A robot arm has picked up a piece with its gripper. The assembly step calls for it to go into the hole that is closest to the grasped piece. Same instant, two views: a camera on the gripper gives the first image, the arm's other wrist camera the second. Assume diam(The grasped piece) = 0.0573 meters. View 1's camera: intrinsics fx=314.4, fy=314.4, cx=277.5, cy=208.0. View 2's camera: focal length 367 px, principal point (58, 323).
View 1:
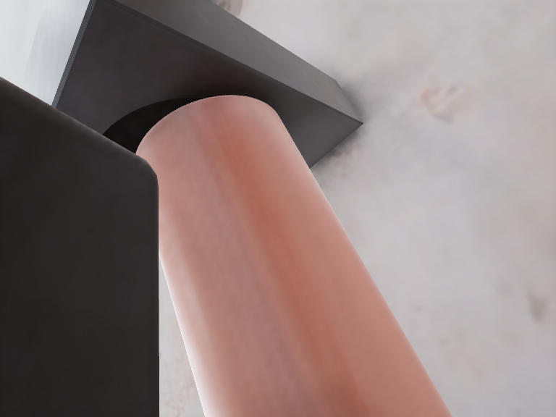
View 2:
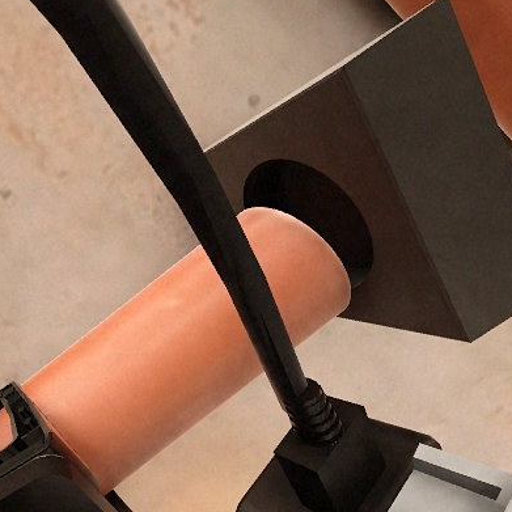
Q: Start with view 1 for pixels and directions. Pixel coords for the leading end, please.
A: (214, 155)
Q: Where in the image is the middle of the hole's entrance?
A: (179, 156)
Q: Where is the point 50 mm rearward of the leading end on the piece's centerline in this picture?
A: (264, 273)
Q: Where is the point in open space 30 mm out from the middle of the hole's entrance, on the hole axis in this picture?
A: (203, 222)
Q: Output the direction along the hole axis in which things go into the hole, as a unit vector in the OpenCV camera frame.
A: [-0.39, -0.85, 0.35]
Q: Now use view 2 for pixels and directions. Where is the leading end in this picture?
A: (285, 262)
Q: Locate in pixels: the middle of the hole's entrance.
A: (298, 228)
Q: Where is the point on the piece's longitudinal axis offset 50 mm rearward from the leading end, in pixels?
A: (193, 334)
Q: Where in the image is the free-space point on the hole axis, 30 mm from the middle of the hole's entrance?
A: (235, 271)
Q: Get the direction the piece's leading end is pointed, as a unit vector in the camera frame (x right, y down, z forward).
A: [0.79, -0.62, -0.02]
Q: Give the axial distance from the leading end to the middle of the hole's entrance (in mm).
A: 7.2 mm
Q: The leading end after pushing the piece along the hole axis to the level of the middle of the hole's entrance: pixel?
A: (300, 252)
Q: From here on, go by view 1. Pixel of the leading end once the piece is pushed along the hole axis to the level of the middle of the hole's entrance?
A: (208, 140)
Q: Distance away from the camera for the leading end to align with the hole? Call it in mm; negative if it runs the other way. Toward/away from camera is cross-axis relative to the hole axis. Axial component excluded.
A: 4.1
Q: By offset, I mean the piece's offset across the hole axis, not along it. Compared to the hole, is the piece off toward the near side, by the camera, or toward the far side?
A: Toward the near side, 4.1 mm.
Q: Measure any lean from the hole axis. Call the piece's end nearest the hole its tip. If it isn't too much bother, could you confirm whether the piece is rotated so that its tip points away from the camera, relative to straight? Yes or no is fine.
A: Yes
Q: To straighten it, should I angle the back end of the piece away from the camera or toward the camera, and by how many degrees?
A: Away from the camera, 4 degrees
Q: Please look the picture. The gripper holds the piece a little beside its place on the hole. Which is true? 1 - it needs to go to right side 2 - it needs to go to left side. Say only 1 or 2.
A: 2
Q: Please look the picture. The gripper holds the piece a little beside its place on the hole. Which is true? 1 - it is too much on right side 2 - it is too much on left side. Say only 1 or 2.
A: 1
